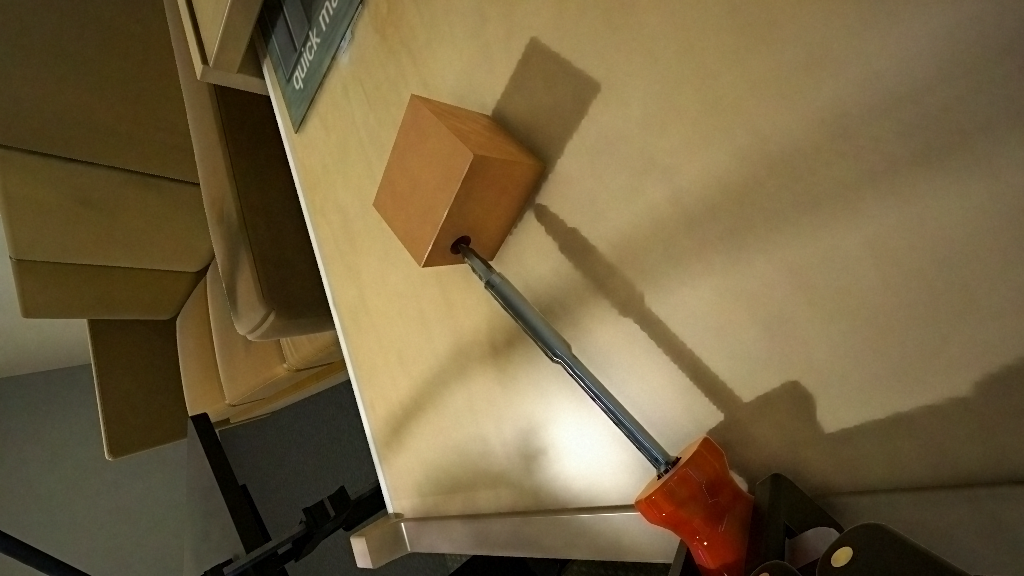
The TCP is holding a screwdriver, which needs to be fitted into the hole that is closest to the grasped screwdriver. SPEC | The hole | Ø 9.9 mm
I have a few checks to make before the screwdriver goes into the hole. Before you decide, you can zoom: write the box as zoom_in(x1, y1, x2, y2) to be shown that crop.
zoom_in(420, 190, 520, 290)
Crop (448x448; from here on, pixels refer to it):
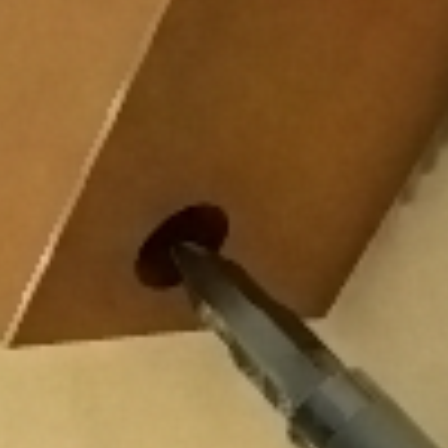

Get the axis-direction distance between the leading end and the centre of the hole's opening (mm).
0.4 mm

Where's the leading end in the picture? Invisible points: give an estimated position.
x=175, y=243

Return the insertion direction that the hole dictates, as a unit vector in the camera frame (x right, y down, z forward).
[-0.60, -0.68, 0.42]

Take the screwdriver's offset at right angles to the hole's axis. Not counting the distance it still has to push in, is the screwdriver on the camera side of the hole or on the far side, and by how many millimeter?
On the camera side, 1.7 mm.

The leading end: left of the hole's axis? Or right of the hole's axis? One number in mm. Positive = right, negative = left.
-0.2

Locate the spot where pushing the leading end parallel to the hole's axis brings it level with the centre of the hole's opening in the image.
x=173, y=240

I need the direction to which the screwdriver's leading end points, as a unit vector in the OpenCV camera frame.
[-0.63, -0.66, 0.40]

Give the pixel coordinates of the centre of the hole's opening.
x=182, y=247

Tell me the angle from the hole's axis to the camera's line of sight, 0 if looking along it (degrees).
56°

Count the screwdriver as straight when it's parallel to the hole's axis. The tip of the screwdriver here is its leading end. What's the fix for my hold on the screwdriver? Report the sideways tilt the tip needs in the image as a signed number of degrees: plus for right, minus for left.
2°

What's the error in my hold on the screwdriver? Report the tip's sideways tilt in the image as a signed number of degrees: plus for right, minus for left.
-2°

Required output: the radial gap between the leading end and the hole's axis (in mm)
1.7 mm

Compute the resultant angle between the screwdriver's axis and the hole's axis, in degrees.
2°
